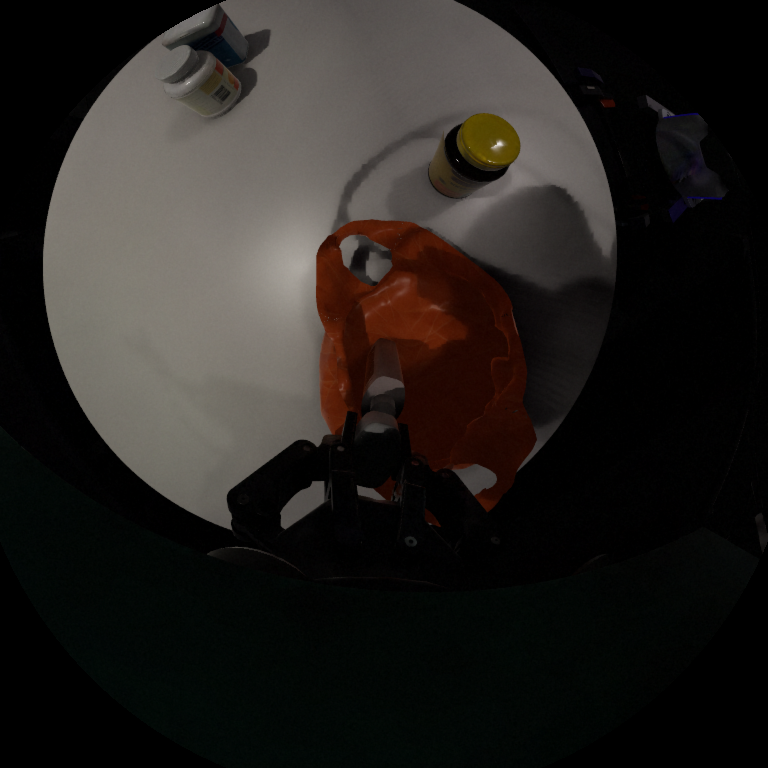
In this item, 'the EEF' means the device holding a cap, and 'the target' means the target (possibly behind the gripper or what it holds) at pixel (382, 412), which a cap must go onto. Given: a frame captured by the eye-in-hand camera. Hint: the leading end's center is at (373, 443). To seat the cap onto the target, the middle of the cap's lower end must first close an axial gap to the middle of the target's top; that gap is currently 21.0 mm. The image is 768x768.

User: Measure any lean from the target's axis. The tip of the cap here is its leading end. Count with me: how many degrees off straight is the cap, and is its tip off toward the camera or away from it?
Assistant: 11 degrees, away from the camera.
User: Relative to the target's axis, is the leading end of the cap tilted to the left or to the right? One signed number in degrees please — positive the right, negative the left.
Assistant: -3
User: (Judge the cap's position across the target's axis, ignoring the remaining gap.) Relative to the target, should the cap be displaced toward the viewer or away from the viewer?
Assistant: Toward the viewer
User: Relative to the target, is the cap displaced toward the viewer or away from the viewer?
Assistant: Away from the viewer
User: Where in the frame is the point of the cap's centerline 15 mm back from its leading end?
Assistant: (374, 453)
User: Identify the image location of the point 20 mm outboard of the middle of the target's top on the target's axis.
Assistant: (383, 428)
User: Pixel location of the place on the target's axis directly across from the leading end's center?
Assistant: (383, 429)
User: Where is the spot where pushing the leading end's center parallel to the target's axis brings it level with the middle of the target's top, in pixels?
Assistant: (373, 425)
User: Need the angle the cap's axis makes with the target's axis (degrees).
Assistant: 12
